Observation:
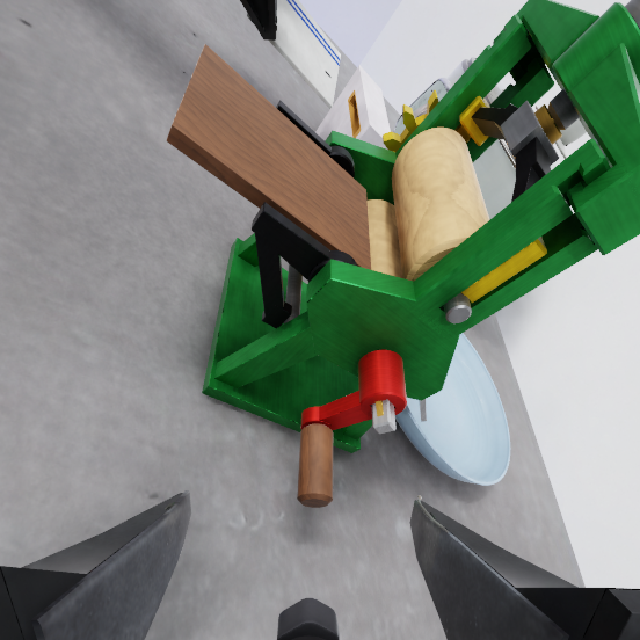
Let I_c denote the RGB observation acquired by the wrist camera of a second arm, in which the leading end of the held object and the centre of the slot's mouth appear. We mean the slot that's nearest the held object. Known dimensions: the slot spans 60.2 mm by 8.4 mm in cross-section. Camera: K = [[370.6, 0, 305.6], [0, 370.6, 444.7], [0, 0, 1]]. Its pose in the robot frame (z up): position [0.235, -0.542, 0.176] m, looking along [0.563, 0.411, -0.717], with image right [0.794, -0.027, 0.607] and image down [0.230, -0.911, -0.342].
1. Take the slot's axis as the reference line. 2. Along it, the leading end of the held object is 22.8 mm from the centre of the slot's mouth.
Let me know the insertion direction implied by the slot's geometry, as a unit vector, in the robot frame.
[1.00, 0.00, 0.00]
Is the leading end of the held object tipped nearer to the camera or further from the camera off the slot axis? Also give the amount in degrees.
6 degrees further
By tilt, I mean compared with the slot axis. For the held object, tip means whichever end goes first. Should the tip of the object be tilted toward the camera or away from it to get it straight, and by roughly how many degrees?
Toward the camera, 6°
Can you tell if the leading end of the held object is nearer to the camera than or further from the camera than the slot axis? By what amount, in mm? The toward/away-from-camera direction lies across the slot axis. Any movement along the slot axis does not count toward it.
Unclear from this view: probably between 19.0 mm further and 32.0 mm further. I'd look again from closer, or from another side.
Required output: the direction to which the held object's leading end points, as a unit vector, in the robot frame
[0.99, 0.09, -0.09]
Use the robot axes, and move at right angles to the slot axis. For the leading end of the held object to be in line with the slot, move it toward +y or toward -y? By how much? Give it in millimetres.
23.7 mm -y
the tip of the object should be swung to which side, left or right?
right
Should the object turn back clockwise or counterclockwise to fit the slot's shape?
counterclockwise
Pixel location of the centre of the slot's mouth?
[354, 114]
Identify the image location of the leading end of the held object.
[335, 82]
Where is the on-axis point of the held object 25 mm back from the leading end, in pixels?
[317, 60]
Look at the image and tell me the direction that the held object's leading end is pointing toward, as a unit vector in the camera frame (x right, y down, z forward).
[0.73, 0.17, 0.66]
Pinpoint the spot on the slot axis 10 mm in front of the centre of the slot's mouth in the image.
[346, 106]
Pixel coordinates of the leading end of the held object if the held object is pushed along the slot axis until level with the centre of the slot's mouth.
[352, 100]
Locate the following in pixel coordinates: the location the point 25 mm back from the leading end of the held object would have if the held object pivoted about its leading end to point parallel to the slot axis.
[315, 61]
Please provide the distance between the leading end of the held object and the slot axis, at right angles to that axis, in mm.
23.7
